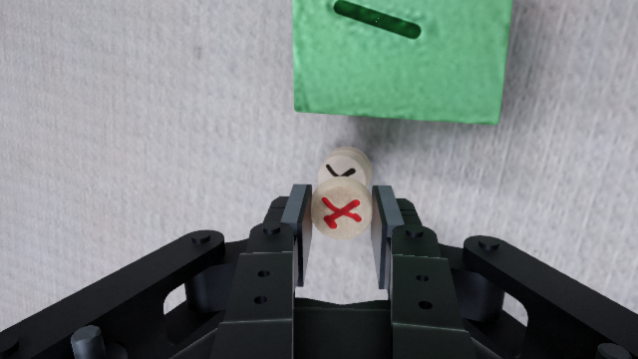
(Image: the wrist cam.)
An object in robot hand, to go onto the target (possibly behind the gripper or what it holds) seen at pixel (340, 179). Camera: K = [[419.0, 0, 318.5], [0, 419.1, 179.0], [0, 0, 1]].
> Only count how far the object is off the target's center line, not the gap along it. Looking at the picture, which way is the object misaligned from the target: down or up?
Down
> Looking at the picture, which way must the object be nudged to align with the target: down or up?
Up
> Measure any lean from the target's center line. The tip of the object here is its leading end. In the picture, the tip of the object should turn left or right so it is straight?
right
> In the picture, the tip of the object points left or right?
left
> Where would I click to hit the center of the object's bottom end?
[341, 202]
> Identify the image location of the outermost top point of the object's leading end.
[342, 174]
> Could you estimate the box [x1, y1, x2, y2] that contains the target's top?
[316, 154, 365, 204]
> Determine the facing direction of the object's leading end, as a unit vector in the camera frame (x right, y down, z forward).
[0.06, -0.37, 0.93]
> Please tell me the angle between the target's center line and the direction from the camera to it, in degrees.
20
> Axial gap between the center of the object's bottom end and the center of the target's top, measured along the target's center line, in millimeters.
26.5 mm
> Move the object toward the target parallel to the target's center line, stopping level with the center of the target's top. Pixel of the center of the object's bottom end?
[357, 187]
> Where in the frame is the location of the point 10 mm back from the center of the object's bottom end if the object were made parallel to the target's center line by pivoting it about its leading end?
[334, 209]
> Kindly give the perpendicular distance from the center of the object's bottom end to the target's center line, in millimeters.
8.1
